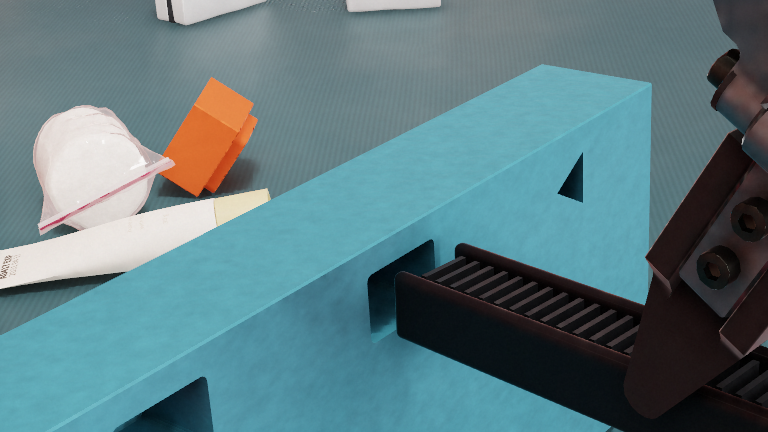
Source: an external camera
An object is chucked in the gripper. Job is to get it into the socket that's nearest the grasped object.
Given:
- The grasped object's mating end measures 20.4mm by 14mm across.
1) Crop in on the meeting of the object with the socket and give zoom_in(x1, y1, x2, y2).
zoom_in(348, 12, 768, 432)
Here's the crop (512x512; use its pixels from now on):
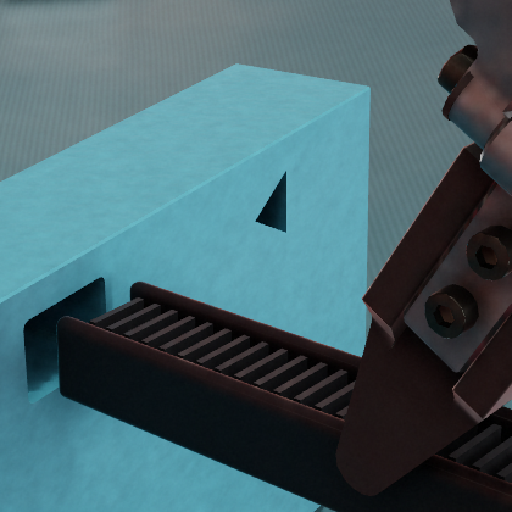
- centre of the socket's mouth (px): [67, 339]
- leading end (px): [98, 336]
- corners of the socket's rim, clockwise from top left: [22, 323], [104, 274], [108, 354], [28, 406]
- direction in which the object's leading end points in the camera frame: [-0.71, -0.25, 0.66]
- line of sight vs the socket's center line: 55°
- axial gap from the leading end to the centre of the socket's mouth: 4.0 mm
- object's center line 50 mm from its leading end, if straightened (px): [375, 419]
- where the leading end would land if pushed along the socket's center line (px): [78, 330]
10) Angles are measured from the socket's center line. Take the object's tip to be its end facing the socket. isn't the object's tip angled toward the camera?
no
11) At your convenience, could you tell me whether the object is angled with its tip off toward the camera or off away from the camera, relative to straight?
Away
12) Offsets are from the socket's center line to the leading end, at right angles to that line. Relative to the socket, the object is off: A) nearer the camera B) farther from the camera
B
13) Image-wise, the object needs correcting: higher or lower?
Lower
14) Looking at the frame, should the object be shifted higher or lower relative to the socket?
Lower
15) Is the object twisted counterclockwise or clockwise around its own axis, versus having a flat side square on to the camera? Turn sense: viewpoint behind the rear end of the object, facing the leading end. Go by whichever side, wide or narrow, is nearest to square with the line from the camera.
counterclockwise
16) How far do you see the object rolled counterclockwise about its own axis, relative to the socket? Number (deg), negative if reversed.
-1
